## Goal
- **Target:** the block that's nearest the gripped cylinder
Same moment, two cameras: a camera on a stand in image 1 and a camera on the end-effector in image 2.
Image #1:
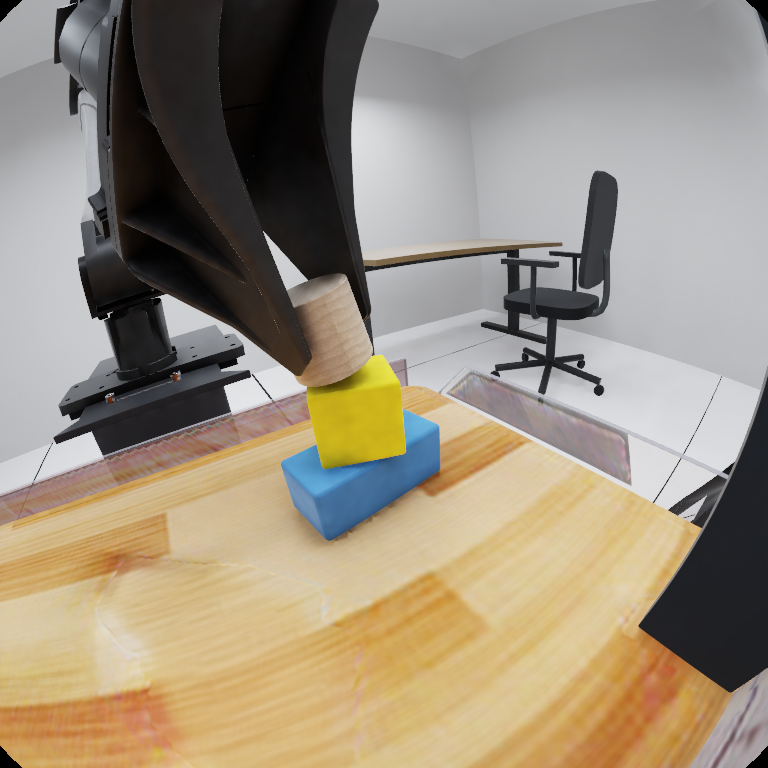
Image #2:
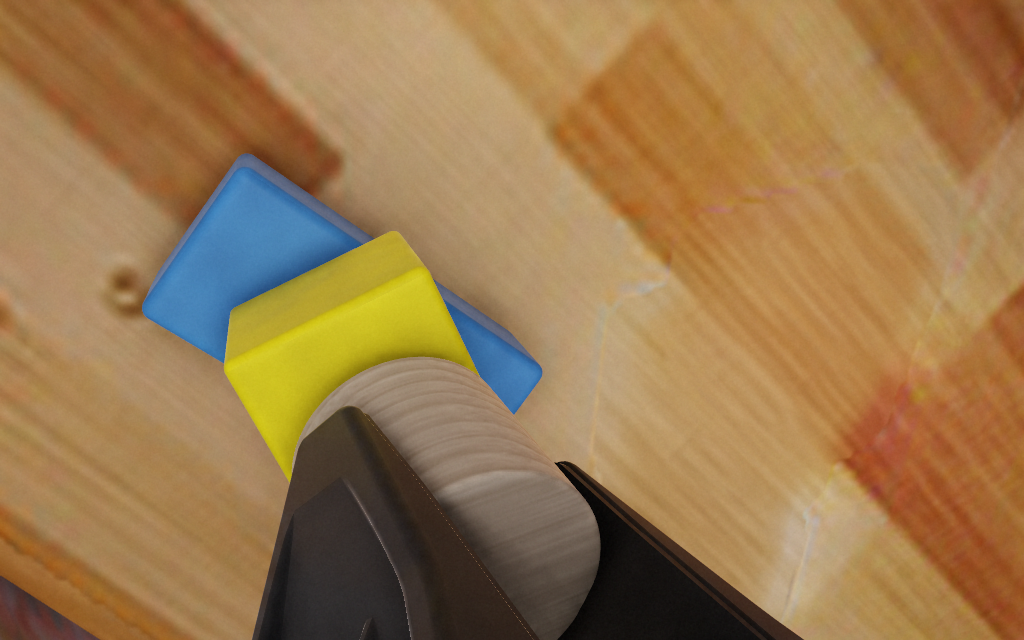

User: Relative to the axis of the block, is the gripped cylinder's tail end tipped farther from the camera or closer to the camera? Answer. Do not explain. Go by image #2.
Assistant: farther
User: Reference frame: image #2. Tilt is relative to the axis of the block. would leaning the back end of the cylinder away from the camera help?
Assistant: no
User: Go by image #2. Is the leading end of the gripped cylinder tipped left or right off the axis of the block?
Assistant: left
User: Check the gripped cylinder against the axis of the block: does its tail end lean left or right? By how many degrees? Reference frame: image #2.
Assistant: 7° right
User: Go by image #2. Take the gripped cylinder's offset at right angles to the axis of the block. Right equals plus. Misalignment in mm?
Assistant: 1.4 mm
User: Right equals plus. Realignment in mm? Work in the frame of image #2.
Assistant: -1.4 mm
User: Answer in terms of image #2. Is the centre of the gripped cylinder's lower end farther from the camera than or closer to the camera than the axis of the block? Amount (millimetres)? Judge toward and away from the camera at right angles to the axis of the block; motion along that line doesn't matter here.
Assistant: 4.8 mm farther
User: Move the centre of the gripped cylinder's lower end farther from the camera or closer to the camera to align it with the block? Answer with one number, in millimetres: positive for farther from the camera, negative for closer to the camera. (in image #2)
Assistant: -4.8
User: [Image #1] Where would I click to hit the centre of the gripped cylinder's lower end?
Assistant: (333, 362)
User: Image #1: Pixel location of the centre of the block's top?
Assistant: (348, 372)
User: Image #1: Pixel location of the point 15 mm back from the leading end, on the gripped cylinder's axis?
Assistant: (318, 327)
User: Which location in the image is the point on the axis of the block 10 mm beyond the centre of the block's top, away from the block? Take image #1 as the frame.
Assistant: (345, 347)
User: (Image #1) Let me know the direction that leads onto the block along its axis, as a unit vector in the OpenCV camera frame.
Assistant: [0.10, 0.91, 0.41]
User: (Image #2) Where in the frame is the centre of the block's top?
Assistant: (377, 415)
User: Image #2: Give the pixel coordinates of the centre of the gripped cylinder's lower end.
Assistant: (402, 455)
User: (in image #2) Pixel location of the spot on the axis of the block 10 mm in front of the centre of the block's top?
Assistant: (386, 442)
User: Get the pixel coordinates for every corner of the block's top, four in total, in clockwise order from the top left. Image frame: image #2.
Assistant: (218, 367), (426, 264), (520, 458), (331, 557)
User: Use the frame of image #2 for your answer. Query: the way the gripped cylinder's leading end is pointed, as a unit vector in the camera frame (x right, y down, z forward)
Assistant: [-0.41, -0.40, 0.82]
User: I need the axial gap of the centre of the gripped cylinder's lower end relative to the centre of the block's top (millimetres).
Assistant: 5.3
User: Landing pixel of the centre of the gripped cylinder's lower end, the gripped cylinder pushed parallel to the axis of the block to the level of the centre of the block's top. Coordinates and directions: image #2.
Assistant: (397, 441)
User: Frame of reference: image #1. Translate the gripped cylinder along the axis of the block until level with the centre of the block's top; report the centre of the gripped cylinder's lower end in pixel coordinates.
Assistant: (336, 375)
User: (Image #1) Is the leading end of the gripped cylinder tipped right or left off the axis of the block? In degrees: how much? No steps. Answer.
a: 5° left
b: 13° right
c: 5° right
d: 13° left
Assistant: b
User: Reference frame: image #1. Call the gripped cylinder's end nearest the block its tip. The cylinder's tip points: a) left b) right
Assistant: b
